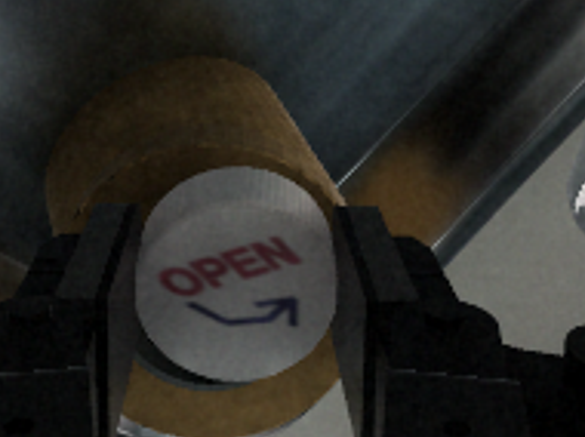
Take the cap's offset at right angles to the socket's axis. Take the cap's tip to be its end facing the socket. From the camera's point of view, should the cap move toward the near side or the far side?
Toward the far side.

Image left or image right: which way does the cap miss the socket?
Image right

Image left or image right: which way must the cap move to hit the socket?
Image left

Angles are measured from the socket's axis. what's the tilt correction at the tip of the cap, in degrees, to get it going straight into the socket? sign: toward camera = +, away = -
-5°

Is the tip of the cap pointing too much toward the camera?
Yes
